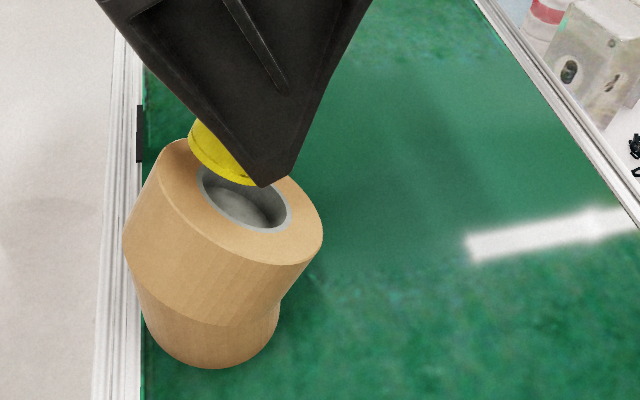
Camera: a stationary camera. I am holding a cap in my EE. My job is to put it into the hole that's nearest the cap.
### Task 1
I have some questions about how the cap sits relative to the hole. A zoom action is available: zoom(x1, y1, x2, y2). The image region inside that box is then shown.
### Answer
zoom(90, 50, 310, 270)
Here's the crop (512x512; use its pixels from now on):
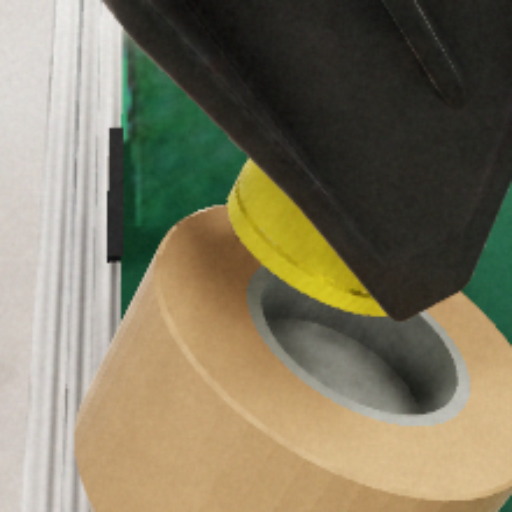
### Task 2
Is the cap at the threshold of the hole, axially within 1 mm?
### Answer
No
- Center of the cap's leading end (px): (326, 246)
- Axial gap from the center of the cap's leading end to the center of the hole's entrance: 11.1 mm
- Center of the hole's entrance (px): (362, 337)
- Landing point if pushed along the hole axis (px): (294, 300)
